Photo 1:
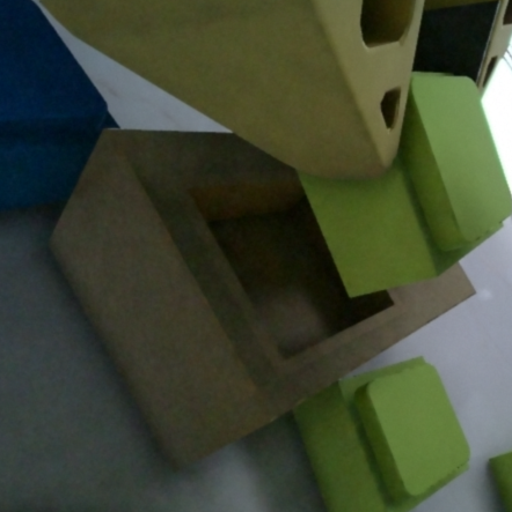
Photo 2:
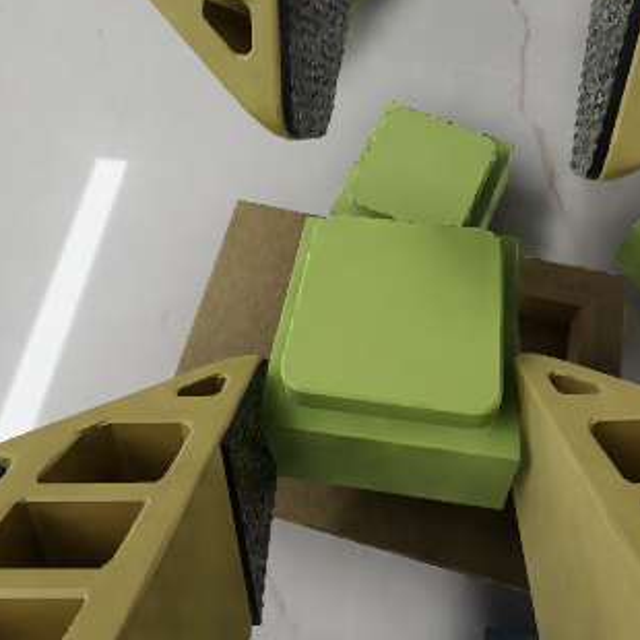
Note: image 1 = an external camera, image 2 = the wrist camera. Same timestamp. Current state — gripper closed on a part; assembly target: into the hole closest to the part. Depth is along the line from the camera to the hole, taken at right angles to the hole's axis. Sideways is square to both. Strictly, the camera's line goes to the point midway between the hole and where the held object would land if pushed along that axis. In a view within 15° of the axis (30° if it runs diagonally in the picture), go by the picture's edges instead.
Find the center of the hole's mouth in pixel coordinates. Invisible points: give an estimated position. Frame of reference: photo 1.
[305, 254]

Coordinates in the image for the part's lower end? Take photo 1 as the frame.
[365, 195]

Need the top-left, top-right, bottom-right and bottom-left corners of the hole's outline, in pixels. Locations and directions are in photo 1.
[186, 188], [321, 177], [395, 304], [284, 360]

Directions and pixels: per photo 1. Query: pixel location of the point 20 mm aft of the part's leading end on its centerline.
[451, 161]

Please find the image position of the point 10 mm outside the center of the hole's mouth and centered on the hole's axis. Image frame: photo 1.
[337, 228]

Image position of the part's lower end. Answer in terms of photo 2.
[398, 382]

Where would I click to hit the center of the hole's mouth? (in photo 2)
[475, 379]

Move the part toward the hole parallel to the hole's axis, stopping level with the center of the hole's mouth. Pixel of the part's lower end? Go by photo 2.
[402, 392]

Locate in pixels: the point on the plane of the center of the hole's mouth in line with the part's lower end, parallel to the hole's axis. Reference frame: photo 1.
[332, 224]

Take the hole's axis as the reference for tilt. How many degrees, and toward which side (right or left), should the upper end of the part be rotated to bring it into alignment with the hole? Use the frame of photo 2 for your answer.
4° to the left

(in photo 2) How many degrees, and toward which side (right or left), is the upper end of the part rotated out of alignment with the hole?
4° to the right

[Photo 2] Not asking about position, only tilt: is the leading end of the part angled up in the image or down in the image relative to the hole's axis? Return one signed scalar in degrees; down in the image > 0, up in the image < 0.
+16

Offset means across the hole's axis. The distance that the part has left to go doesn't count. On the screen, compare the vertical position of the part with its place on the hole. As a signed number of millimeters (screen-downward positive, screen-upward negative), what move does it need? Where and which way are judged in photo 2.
-2.0 mm

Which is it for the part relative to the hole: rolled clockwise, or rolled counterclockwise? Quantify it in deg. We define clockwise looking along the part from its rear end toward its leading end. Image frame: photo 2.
counterclockwise, 7 deg

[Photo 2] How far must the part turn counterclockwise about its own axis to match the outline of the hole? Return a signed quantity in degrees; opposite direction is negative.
-7

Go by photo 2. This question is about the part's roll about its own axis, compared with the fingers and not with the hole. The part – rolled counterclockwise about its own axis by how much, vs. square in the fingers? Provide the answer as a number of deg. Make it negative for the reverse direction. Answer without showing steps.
-8

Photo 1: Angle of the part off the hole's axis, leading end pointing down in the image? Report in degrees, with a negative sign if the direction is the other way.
-15

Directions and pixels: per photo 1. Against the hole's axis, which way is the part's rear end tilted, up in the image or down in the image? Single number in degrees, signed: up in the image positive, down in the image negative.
-15
